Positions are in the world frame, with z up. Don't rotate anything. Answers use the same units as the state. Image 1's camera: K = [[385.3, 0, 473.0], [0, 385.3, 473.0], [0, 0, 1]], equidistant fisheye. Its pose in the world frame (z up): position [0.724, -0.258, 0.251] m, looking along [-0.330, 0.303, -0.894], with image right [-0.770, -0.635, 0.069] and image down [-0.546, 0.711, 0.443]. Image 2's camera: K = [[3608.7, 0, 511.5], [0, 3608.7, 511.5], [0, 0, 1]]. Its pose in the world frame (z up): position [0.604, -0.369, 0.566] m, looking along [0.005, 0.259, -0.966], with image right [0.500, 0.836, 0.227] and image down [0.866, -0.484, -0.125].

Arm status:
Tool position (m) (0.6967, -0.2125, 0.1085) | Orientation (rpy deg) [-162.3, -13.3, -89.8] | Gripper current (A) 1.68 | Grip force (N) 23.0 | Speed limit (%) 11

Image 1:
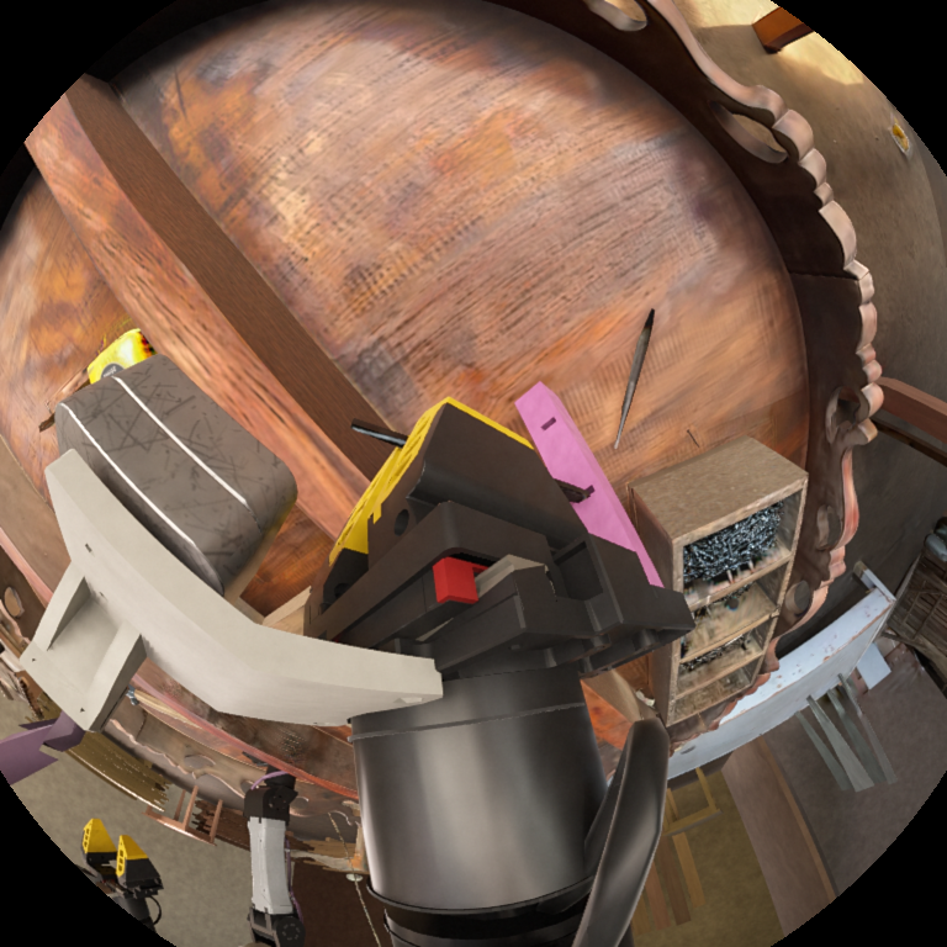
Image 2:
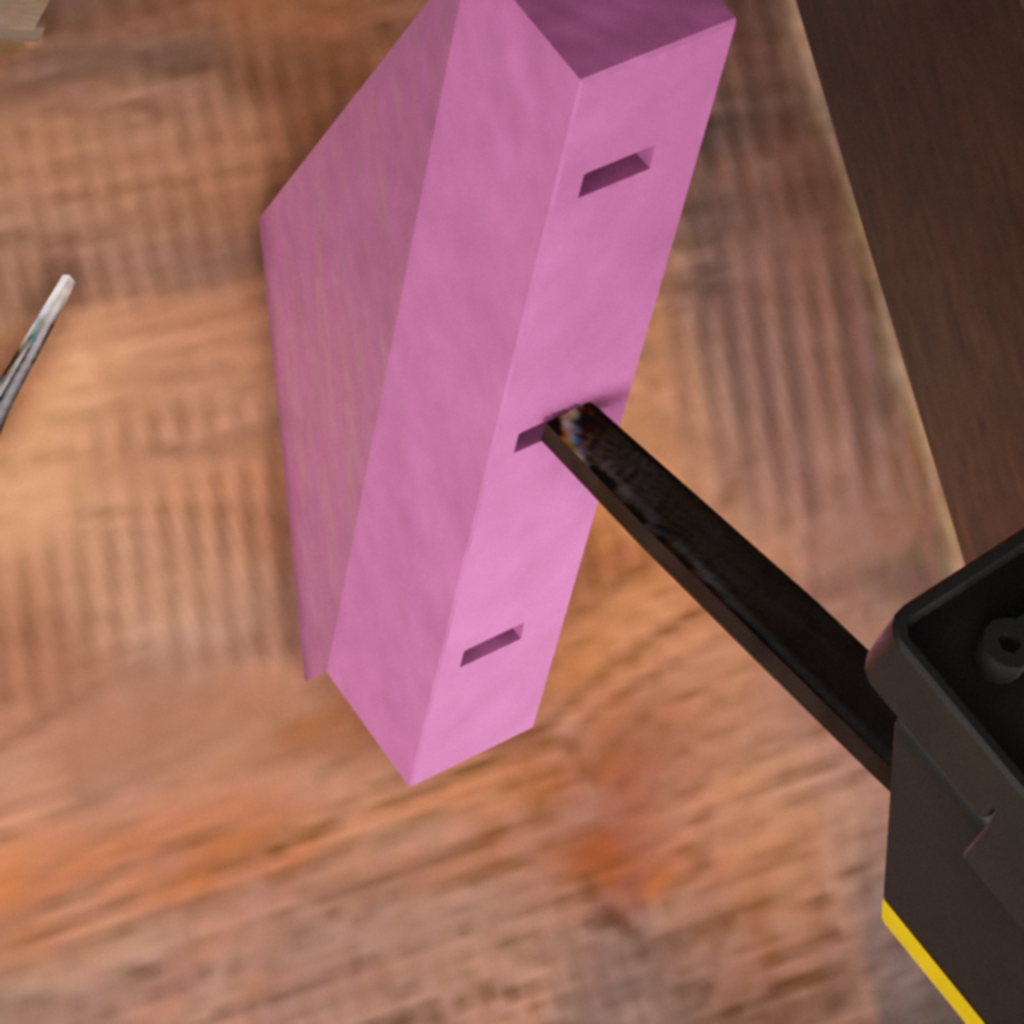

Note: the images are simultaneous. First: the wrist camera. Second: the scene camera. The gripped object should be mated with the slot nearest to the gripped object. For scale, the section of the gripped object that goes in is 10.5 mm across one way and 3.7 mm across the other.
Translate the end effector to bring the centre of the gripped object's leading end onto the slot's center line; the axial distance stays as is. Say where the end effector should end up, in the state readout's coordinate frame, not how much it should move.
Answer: (0.6973, -0.2147, 0.1072)
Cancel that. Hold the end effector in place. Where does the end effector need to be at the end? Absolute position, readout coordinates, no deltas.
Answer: (0.6967, -0.2125, 0.1085)
